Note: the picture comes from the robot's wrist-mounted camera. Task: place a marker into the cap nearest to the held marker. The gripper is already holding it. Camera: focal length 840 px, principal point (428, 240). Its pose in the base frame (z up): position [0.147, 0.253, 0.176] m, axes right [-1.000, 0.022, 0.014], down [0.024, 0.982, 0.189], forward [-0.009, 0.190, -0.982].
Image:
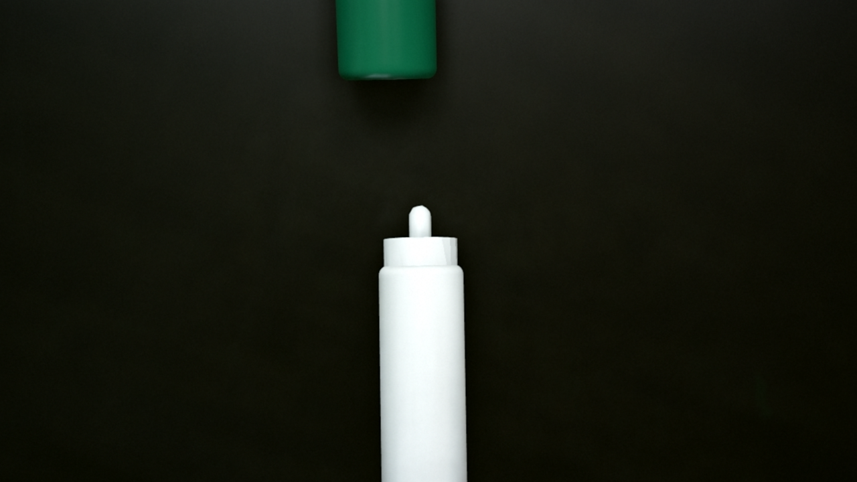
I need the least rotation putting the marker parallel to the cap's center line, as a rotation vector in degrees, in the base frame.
[-14, 0, 0]
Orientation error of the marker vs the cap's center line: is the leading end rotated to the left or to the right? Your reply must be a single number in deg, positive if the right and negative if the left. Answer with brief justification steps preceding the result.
Leading end at (419, 205)
50 mm back along its center line: (423, 455)
If it were straight, that would be at (425, 436)
The difference has a component of 2.9 px to the left
At about 4.83 px/mm, that's 2.9 / 4.83 = 0.6 mm
Its back end leans asin(0.6 / 50) = 1° that way, so its leading end points to the right
Final answer: +1
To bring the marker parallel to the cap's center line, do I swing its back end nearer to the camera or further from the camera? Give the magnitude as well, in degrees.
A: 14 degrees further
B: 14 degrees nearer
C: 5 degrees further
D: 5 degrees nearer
A
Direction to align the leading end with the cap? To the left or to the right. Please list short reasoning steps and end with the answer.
Leading end at (419, 205), cap at (387, 78)
Gap along the axis ≈ 25.4 mm
Pushed straight in, it lands at (416, 78)
Its miss has a component of 28.7 px to the right
Scale that way ≈ 5.12 px/mm
Offset = 28.7 / 5.12 = 5.6 mm
Final answer: left
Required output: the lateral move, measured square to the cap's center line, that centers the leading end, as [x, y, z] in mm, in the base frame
[5.6, 0.0, 2.1]
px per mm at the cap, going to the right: 5.2
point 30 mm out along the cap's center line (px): (392, 230)
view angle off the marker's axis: 85 degrees
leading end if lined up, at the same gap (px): (391, 208)
